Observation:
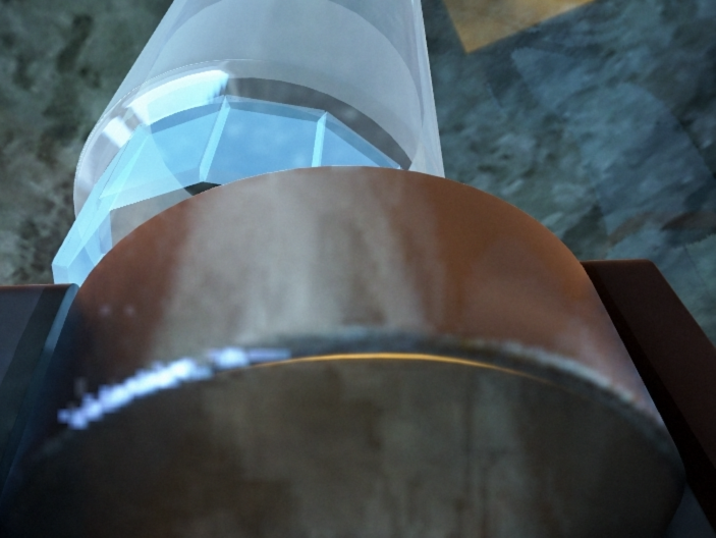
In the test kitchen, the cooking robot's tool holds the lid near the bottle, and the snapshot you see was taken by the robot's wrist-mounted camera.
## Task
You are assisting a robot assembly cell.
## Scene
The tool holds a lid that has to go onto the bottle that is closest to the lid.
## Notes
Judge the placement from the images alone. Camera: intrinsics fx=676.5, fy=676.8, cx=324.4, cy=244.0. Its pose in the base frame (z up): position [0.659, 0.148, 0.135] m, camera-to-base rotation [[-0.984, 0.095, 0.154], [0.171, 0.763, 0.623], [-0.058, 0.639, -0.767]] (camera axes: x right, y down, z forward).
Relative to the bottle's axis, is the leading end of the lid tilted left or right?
left
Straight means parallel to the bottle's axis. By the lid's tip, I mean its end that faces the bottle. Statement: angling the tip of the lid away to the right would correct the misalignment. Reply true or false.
true
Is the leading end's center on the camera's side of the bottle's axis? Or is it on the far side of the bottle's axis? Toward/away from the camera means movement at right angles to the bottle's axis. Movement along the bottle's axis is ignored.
camera's side
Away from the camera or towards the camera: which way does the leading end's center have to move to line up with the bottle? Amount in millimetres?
away, 5.5 mm
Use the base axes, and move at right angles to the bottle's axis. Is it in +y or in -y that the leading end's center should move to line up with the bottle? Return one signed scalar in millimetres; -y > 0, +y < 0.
-2.6
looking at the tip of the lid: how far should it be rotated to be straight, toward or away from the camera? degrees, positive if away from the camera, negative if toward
-1.7°
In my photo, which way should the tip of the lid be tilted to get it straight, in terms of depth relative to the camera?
Toward the camera
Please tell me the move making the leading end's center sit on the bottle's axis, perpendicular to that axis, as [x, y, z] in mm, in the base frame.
[10.0, 2.6, 0.0]
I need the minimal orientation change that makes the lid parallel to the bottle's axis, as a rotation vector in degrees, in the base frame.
[0, 6, 0]
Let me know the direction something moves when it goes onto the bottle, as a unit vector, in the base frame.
[0.00, 0.00, -1.00]
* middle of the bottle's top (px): [242, 327]
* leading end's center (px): [334, 384]
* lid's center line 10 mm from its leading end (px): [341, 496]
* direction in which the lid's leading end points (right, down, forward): [-0.04, -0.63, 0.78]
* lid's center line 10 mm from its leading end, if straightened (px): [327, 497]
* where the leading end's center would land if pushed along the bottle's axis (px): [339, 299]
